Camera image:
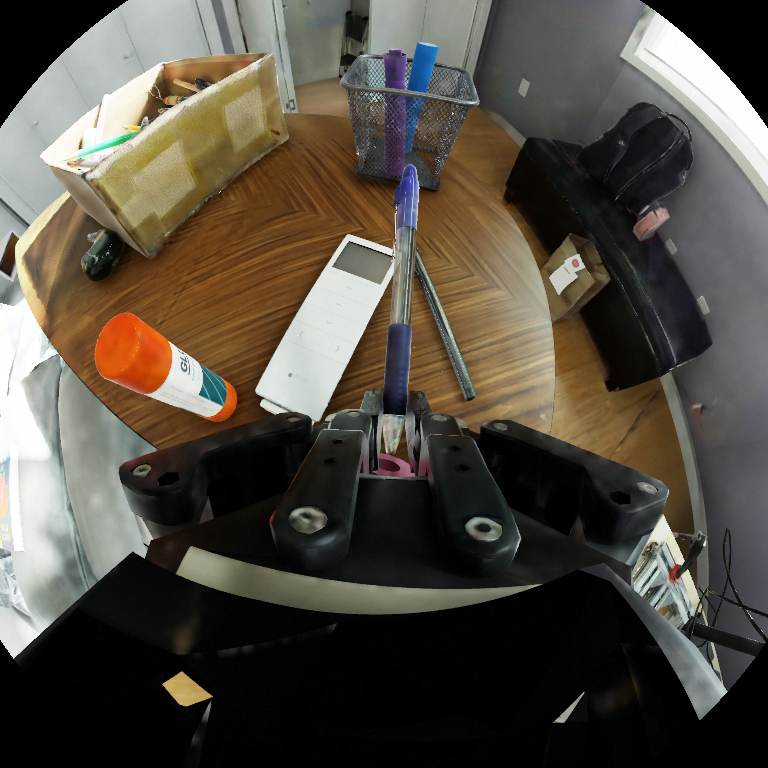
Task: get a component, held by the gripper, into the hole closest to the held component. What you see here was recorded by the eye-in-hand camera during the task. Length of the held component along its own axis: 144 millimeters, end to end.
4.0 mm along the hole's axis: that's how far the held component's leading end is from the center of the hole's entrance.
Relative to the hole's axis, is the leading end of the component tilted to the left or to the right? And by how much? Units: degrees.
Right, 13 deg
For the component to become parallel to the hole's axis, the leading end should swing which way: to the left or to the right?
Left
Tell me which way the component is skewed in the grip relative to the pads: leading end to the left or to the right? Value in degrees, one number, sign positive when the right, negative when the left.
-2
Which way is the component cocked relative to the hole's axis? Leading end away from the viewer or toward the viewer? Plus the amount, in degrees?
Toward, 5 deg
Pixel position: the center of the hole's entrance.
x=387, y=464
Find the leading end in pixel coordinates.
x=390, y=454
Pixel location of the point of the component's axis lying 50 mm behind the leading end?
x=398, y=343
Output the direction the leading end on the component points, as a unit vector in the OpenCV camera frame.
[-0.07, 1.00, 0.02]
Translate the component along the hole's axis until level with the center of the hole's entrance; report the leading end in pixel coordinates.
x=388, y=462
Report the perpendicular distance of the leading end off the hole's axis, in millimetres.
3.4 mm
